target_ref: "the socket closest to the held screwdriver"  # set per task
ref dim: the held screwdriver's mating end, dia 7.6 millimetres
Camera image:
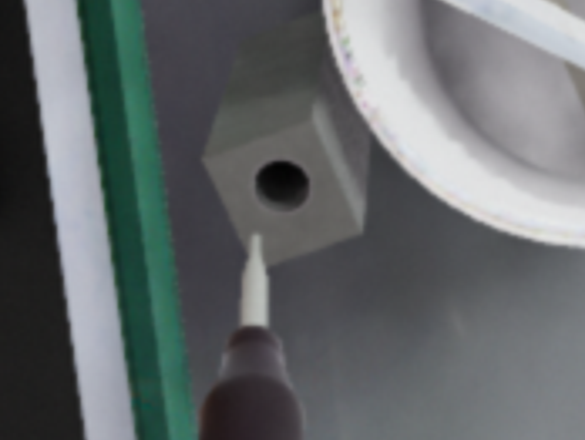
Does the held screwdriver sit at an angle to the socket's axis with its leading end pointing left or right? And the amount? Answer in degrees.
Left, 5°
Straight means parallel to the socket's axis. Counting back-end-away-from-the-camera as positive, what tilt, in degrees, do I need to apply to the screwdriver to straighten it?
2 degrees
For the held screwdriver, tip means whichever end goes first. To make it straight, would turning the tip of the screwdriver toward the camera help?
Yes
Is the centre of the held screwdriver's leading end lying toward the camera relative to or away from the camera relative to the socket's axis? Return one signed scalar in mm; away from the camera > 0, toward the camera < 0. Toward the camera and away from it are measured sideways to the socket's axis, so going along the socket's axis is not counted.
4
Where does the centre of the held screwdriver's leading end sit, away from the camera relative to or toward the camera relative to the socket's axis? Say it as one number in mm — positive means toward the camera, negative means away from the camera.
-4
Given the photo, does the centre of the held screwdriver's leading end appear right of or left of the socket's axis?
Left
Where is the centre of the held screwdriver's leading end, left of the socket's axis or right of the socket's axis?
Left
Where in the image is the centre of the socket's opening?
x=281, y=186
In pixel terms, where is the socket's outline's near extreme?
x=287, y=160
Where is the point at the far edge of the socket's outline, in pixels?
x=276, y=211
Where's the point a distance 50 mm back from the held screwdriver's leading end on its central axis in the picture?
x=252, y=409
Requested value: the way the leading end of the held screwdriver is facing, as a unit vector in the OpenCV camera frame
[-0.06, -0.45, 0.89]
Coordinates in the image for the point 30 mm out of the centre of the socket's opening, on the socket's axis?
x=263, y=273
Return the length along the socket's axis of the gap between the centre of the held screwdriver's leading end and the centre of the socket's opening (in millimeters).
11 mm
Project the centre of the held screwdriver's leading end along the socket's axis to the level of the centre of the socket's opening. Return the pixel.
x=262, y=204
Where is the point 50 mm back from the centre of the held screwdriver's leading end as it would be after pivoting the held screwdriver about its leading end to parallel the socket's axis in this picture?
x=214, y=413
